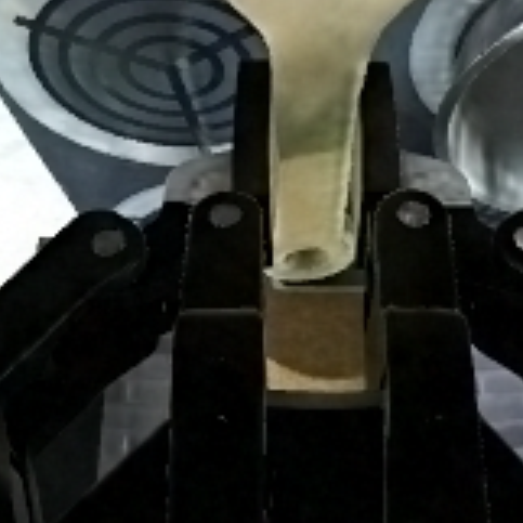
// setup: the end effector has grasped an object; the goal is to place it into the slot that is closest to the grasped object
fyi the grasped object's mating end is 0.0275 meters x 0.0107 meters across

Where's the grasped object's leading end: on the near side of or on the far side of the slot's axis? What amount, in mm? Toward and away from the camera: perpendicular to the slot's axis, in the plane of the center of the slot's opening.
Near side, 2 mm
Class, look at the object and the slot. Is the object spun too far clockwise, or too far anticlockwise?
anticlockwise
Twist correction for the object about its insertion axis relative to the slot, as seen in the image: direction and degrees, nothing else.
clockwise 7°
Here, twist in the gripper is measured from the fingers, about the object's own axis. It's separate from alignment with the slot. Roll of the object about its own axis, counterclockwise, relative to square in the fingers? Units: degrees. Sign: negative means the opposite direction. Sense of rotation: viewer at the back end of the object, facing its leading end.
7
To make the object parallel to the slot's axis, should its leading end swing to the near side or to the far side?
Far side
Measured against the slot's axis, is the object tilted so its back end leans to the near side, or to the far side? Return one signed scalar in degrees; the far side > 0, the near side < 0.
4
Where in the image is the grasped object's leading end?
(303, 266)
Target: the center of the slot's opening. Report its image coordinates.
(334, 264)
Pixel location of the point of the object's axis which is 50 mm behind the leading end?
(310, 169)
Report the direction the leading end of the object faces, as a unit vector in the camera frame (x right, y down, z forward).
[-0.04, 0.62, 0.78]
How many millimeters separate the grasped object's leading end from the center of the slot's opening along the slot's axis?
1 mm
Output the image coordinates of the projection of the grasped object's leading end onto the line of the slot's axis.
(334, 263)
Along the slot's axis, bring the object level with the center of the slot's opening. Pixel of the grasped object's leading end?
(303, 267)
